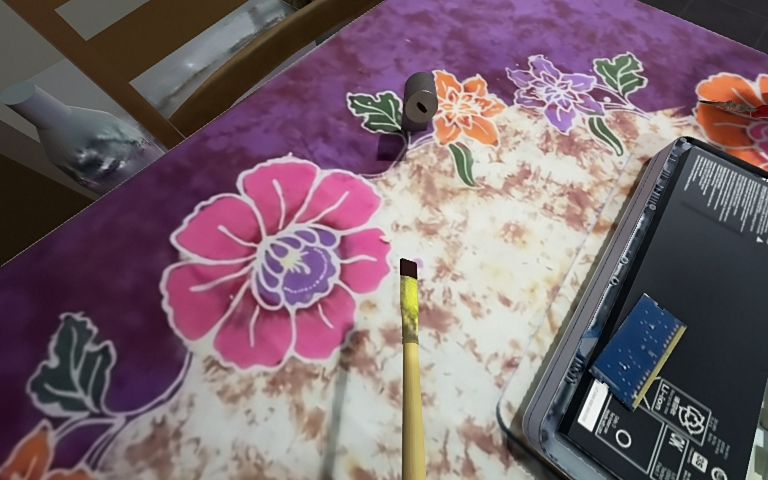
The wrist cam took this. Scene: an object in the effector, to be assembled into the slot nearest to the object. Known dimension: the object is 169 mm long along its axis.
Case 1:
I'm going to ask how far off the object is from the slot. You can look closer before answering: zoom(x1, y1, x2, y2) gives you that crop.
zoom(220, 50, 560, 390)
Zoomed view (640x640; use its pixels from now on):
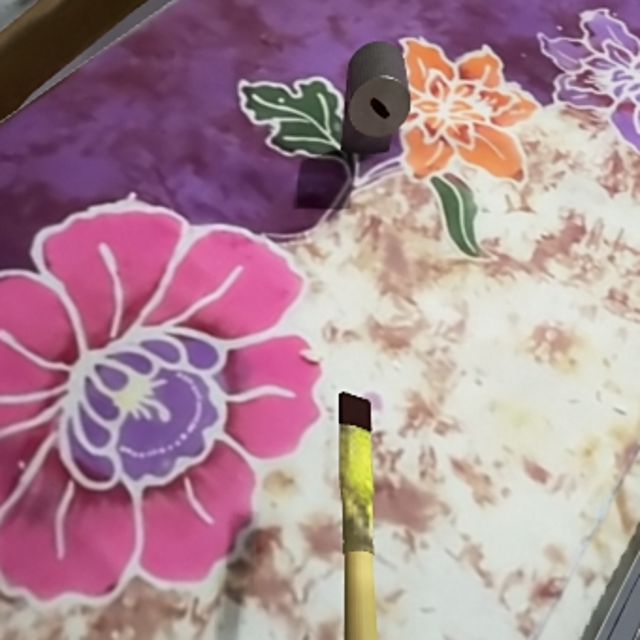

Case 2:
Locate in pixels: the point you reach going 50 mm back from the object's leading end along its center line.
[359, 597]

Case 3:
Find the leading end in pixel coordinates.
[354, 396]

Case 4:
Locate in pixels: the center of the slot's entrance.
[379, 108]

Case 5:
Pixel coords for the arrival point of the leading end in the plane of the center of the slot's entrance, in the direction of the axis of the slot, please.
[345, 108]

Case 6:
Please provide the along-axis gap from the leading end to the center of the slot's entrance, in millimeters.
139 mm

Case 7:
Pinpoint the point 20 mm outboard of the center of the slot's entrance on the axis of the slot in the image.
[382, 136]
